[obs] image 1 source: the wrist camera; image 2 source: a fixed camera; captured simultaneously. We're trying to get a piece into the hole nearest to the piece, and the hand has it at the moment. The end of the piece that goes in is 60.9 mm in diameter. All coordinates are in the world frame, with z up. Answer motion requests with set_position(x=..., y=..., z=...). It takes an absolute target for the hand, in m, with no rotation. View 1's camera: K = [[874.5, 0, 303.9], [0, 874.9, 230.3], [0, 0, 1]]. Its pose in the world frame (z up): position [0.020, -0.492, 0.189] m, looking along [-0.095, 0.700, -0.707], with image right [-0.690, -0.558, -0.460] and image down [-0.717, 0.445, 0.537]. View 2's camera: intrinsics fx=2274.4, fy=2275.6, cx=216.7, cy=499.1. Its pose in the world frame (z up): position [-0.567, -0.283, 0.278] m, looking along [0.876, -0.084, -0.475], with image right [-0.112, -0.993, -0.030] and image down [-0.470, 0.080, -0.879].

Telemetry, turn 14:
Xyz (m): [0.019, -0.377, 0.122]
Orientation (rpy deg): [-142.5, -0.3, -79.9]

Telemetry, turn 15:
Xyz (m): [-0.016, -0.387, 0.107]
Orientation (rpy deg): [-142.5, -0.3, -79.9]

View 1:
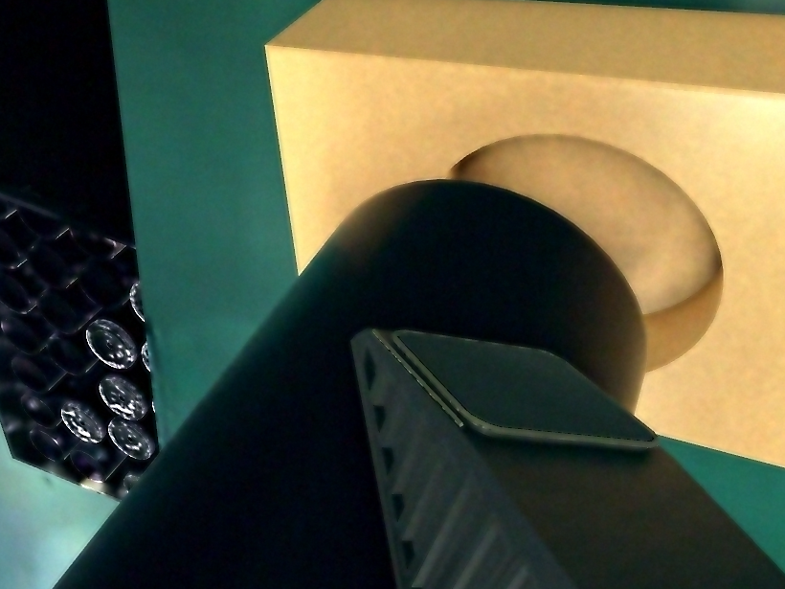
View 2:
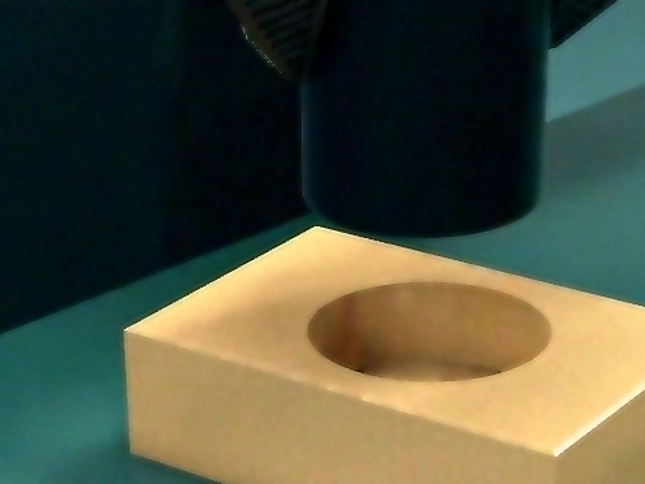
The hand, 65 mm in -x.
set_position(x=-0.081, y=-0.387, z=0.107)

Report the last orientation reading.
[-142.5, -0.3, -79.9]

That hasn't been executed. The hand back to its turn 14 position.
set_position(x=0.019, y=-0.377, z=0.122)

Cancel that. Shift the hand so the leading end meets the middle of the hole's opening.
set_position(x=-0.028, y=-0.387, z=0.074)
